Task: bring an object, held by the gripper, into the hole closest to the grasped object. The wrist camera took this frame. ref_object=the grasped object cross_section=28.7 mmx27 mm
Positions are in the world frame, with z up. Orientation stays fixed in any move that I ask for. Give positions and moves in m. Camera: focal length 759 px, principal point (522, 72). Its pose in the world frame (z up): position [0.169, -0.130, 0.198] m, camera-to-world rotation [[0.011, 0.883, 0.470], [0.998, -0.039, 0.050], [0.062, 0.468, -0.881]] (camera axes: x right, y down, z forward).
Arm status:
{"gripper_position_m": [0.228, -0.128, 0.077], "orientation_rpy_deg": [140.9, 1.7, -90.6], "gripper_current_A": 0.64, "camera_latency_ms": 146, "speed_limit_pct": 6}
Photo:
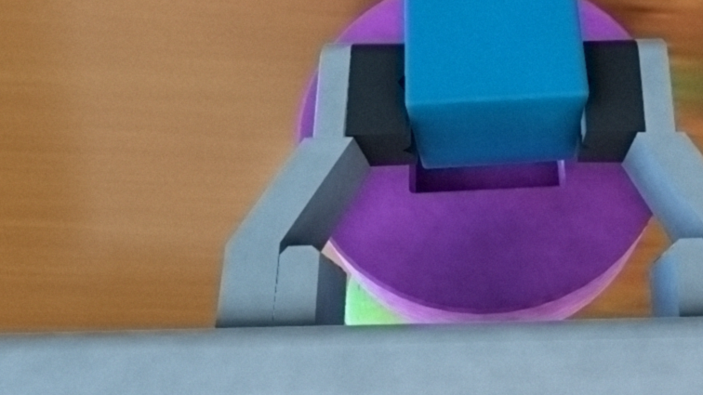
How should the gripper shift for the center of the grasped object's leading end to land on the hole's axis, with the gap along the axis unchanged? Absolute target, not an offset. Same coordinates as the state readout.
[0.226, -0.130, 0.075]
